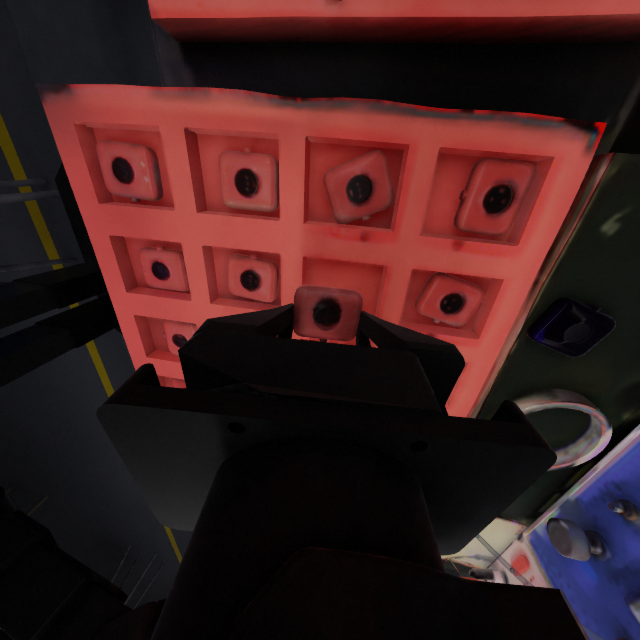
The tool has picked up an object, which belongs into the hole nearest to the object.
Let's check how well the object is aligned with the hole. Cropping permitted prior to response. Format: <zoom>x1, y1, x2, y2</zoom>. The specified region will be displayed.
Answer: <zoom>230, 200, 410, 380</zoom>
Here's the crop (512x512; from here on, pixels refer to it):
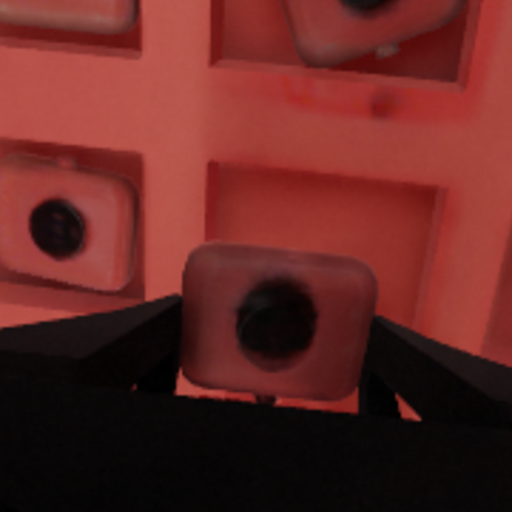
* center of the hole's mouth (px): [316, 262]
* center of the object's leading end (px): [275, 316]
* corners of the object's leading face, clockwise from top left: [187, 234], [381, 256], [353, 389], [180, 370]
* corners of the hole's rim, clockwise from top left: [207, 159], [452, 186], [416, 357], [199, 328]
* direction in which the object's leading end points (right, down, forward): [0.05, -0.51, 0.86]
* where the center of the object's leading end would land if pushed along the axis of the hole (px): [290, 262]
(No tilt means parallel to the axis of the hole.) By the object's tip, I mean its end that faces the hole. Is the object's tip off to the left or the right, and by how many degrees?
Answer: The left, 6°
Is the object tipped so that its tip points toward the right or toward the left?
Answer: Its tip points toward the left.
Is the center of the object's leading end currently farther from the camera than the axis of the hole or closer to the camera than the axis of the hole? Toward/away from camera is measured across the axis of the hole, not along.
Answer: farther
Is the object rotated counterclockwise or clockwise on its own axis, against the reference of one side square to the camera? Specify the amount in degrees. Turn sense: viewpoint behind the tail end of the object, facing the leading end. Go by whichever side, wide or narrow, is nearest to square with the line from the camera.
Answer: clockwise, 4°
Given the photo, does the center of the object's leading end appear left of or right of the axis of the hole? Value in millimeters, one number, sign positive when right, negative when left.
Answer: -6.8
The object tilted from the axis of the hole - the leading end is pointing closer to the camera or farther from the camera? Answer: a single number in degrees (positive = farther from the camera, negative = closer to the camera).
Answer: -3
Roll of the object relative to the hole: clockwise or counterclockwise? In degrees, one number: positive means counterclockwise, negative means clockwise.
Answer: -1
